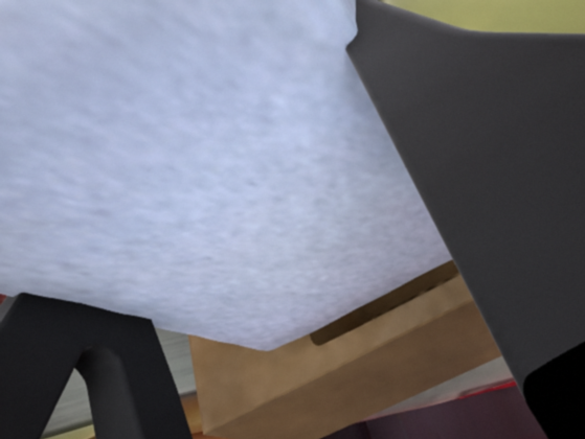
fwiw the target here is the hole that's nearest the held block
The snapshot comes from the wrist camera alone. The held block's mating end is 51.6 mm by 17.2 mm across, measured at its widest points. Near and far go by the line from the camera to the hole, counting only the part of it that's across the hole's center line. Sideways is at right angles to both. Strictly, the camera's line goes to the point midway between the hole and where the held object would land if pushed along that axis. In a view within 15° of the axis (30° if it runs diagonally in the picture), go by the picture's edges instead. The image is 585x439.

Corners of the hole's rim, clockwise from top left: (295, 280), (498, 163), (535, 235), (313, 350)
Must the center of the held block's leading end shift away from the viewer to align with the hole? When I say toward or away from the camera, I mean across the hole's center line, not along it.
Yes
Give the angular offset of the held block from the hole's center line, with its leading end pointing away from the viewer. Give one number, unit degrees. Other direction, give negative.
9
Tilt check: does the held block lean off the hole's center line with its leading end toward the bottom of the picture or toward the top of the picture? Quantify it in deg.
1 degree up
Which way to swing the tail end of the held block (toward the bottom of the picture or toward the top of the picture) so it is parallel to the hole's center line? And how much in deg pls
1 degree up
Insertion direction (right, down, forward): [0.53, 0.33, 0.78]
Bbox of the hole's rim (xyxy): [295, 163, 535, 350]
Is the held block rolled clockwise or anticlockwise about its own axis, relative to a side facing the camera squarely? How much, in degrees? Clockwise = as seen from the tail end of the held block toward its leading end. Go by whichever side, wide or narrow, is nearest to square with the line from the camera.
35 degrees clockwise
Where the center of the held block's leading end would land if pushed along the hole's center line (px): (404, 285)
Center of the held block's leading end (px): (367, 261)
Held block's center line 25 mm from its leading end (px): (304, 224)
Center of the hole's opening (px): (402, 260)
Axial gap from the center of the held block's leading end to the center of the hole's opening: 16 mm
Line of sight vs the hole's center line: 33 degrees
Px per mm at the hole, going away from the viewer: 4.0
